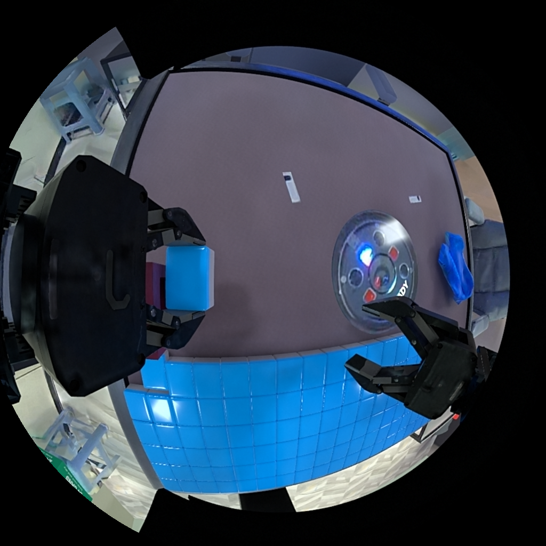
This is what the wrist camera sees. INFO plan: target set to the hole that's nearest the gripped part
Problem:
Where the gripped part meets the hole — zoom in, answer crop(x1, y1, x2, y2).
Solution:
crop(90, 180, 310, 400)
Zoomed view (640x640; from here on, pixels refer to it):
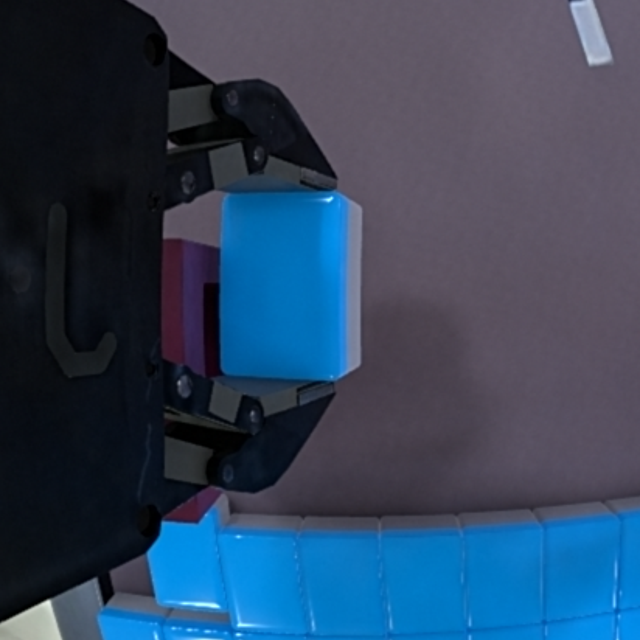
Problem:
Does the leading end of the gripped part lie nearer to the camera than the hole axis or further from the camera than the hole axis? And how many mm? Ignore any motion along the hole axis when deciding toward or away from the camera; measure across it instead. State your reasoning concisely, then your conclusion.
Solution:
Leading end at (237, 284), hole at (219, 369)
Gap along the axis ≈ 7.0 mm
Pushed straight in, it lands at (216, 284)
Its miss has a component of 2.4 px nearer to the camera
Scale that way ≈ 0.93 px/mm
Offset = 2.4 / 0.93 = 2.6 mm
So: 2.6 mm nearer
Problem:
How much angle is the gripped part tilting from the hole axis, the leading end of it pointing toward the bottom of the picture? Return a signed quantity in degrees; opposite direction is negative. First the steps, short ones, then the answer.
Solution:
Leading end at (237, 284)
30 mm back along its center line: (329, 286)
If it were straight, that would be at (333, 285)
The difference has a component of 2.3 px toward the bottom of the picture
At about 3.39 px/mm, that's 2.3 / 3.39 = 0.7 mm
Its rear end leans asin(0.7 / 30) = 1° that way, so its leading end points toward the top of the picture
So: -1
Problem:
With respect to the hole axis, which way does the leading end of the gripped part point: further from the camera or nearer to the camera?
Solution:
Further
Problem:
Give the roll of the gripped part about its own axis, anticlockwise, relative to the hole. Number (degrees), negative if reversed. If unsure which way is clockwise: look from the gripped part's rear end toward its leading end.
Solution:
0
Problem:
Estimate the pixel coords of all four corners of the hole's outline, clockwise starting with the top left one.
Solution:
(202, 282), (229, 283), (236, 442), (212, 466)
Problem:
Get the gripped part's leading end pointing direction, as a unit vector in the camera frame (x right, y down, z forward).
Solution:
[-1.00, -0.01, -0.06]
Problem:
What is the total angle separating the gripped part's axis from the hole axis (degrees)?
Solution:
10
